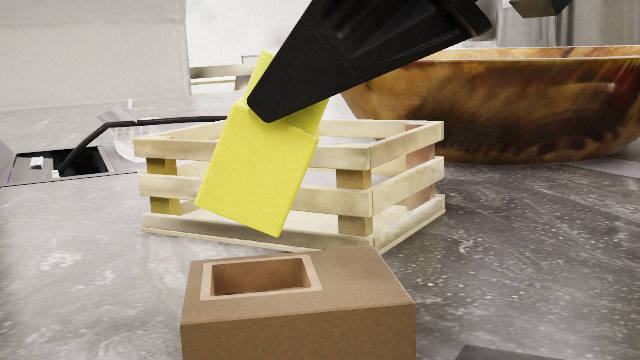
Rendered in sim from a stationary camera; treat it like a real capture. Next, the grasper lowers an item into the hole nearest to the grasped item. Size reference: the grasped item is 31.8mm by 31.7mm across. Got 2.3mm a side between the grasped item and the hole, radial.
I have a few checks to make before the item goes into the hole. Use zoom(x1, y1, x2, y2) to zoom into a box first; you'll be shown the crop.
zoom(140, 60, 400, 320)
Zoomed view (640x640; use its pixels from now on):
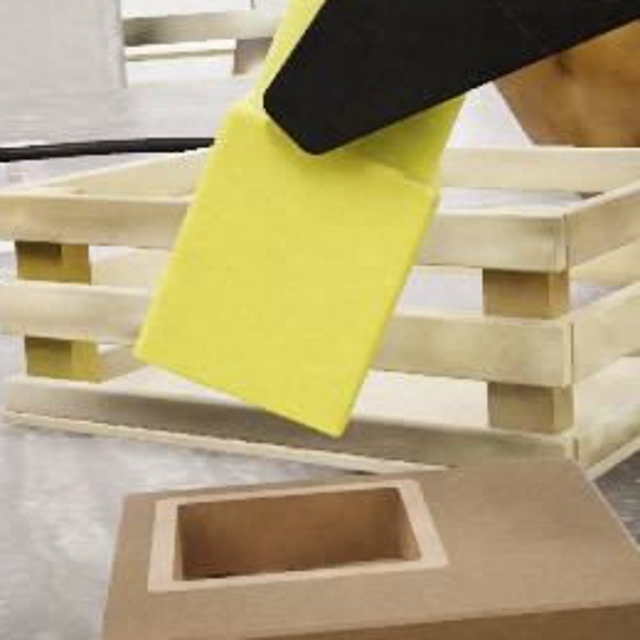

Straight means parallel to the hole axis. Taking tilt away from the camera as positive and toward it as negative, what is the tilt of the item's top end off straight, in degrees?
-4°

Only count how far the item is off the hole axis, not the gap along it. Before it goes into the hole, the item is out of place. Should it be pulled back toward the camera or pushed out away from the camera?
Pushed out

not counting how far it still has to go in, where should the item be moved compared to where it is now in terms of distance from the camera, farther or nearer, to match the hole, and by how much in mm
farther, 1.9 mm

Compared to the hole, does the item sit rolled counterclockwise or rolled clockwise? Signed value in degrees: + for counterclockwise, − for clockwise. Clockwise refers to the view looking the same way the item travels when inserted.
-7

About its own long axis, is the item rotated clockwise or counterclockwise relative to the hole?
Clockwise

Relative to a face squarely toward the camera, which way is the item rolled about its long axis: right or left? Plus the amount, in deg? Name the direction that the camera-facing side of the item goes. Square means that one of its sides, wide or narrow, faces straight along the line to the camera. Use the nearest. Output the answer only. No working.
1° left
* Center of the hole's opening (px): [293, 530]
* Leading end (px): [248, 369]
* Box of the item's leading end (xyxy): [130, 307, 352, 439]
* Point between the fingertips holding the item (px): [299, 123]
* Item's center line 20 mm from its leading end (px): [297, 248]
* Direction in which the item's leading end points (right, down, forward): [-0.38, 0.90, 0.19]
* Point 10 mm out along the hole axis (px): [289, 468]
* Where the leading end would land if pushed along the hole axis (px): [260, 537]
